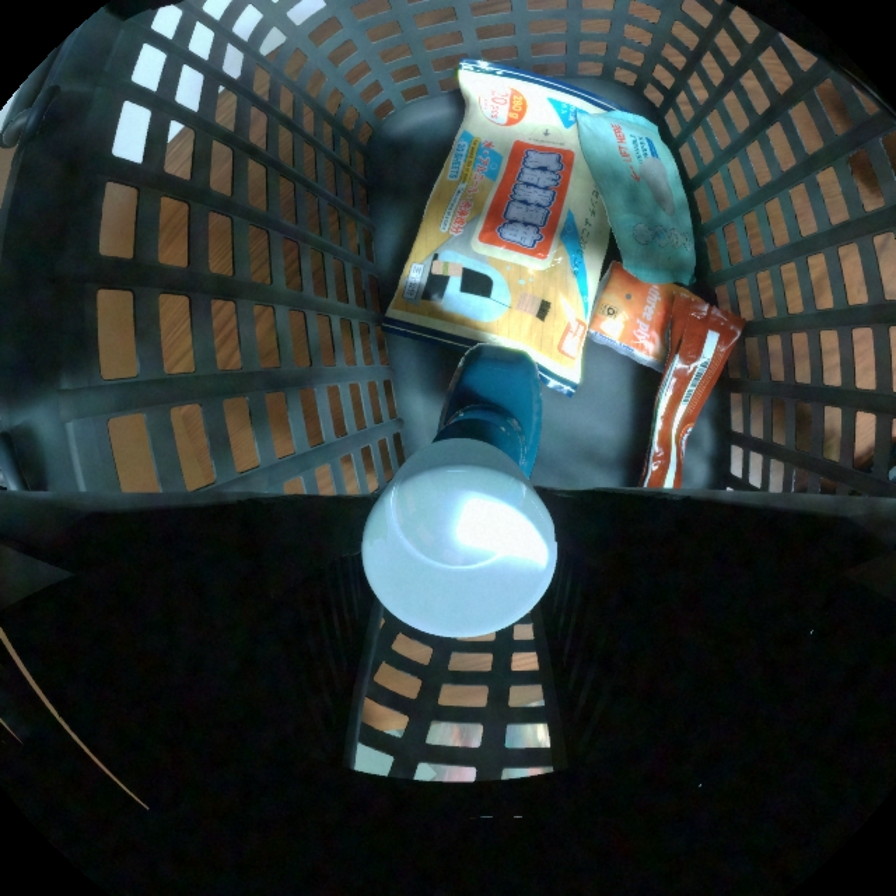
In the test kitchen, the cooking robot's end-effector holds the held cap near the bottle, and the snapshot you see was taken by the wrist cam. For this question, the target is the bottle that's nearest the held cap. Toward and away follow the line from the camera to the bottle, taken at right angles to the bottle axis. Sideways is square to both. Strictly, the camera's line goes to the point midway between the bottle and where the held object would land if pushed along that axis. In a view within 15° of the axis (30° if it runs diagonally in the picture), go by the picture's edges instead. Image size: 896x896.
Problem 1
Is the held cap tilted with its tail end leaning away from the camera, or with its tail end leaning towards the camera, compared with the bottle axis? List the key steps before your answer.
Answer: Leading end at (459, 508)
20 mm back along its center line: (459, 545)
If it were straight, that would be at (441, 546)
The difference has a component of 7.7 px towards the camera
At about 4.87 px/mm, that's 7.7 / 4.87 = 1.6 mm
Its tail end leans asin(1.6 / 20) = 5° that way, so its leading end points away from the camera
So: Towards
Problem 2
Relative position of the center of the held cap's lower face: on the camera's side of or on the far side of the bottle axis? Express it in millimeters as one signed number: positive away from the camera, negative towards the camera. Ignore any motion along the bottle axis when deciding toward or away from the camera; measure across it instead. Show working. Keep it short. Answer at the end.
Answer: Leading end at (459, 508), bottle at (472, 466)
Gap along the axis ≈ 19.2 mm
Pushed straight on, it lands at (471, 484)
Its miss has a component of 17.0 px away from the camera
Scale that way ≈ 3.49 px/mm
Offset = 17.0 / 3.49 = 4.9 mm
So: 4.9
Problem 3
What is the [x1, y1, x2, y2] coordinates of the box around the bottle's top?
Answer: [426, 419, 519, 509]
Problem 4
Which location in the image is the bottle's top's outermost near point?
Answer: (493, 424)
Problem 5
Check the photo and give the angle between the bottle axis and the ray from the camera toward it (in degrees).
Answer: 16 deg
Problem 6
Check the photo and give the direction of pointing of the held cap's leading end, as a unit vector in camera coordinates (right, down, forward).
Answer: [0.03, -0.19, 0.98]
